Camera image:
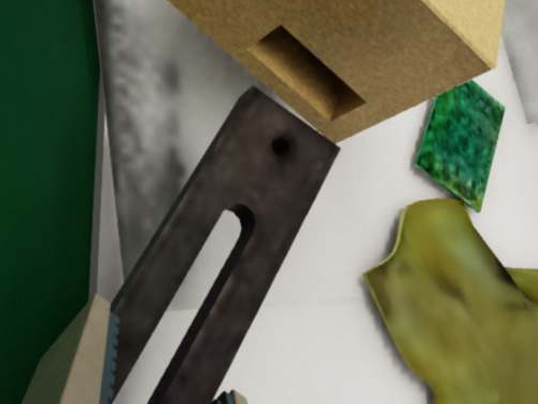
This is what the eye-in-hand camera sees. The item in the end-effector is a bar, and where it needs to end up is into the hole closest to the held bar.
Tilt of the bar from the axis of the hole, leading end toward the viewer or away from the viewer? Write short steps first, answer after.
If it were straight, the bar would be seen about 49° from end-on
It's seen about 63° from end-on
Its rear end leans 63 - 49 = 14° away from the viewer, so its leading end points toward the viewer
So: toward
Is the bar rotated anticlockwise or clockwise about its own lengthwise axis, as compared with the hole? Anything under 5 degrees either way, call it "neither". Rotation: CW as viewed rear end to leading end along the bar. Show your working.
Across its leading end, its midline runs from (246, 91) to (332, 152)
Matched to the hole, that would run from (250, 88) to (326, 154)
So it's rolled about 10° anticlockwise
So: anticlockwise
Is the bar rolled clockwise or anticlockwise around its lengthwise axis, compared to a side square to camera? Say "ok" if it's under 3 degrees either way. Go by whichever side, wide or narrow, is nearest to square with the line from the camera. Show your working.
Across its leading end, its midline runs from (246, 91) to (332, 152)
Square to the camera, that would run from (242, 95) to (336, 148)
So it's rolled about 13° clockwise
So: clockwise
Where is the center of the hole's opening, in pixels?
(306, 75)
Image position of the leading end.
(289, 122)
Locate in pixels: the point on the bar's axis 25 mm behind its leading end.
(248, 195)
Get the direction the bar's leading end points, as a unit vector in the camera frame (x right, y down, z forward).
[0.49, -0.75, 0.43]
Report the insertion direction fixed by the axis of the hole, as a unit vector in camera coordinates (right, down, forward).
[0.37, -0.68, 0.64]
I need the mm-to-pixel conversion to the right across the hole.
3.4
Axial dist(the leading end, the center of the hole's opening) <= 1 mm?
no
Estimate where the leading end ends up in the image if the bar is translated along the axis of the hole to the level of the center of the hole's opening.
(307, 76)
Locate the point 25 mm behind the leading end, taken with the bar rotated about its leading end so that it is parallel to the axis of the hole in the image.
(261, 190)
